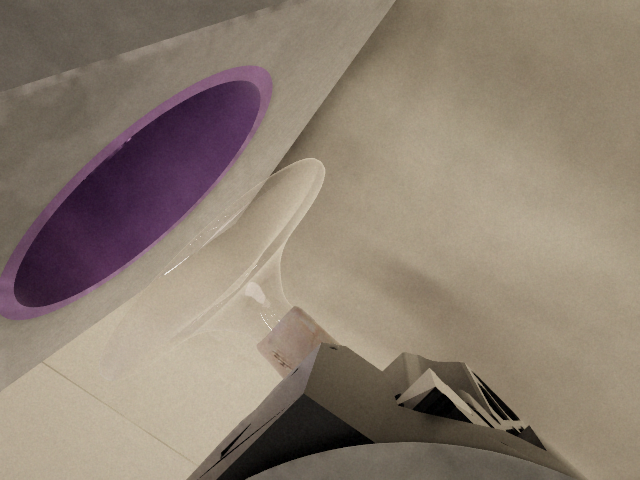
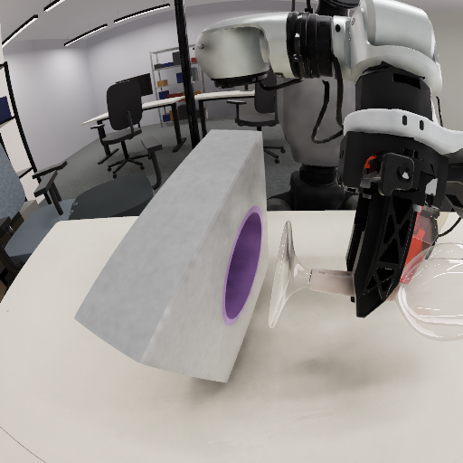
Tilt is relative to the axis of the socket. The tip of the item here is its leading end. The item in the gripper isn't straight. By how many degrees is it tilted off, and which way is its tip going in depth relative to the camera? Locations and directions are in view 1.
4°, tip away from the camera
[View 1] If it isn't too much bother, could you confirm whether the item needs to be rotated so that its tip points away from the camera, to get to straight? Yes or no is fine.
No
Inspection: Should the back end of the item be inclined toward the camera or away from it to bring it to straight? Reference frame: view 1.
The back end should be inclined 4° away from the camera.
